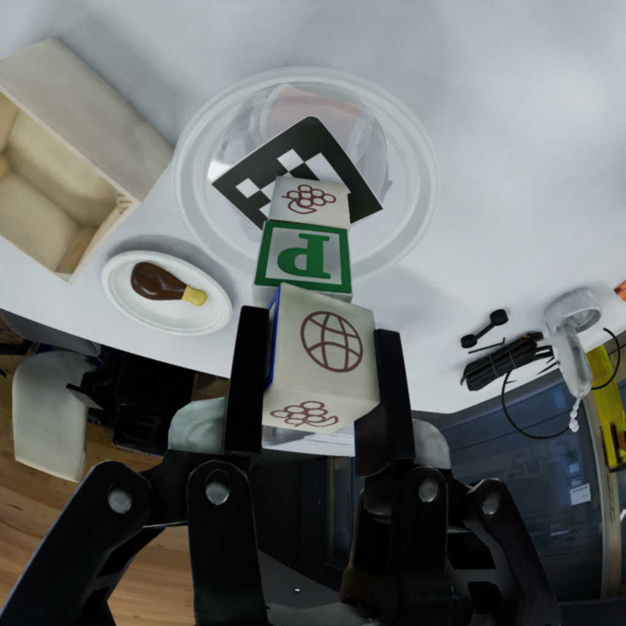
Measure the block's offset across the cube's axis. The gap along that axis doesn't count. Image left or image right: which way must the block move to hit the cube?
Image left
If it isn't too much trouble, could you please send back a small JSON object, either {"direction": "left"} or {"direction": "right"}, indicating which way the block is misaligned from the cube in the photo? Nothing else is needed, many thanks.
{"direction": "right"}
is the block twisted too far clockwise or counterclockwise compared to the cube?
clockwise
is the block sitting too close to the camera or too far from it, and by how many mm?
too close to the camera, 1.9 mm
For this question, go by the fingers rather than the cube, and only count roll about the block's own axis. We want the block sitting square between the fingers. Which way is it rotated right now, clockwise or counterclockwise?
Right now it's rotated clockwise, by 11°.
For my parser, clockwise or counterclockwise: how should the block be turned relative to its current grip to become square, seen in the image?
counterclockwise
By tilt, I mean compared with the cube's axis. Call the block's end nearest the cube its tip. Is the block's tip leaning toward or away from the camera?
It's leaning away from the camera.
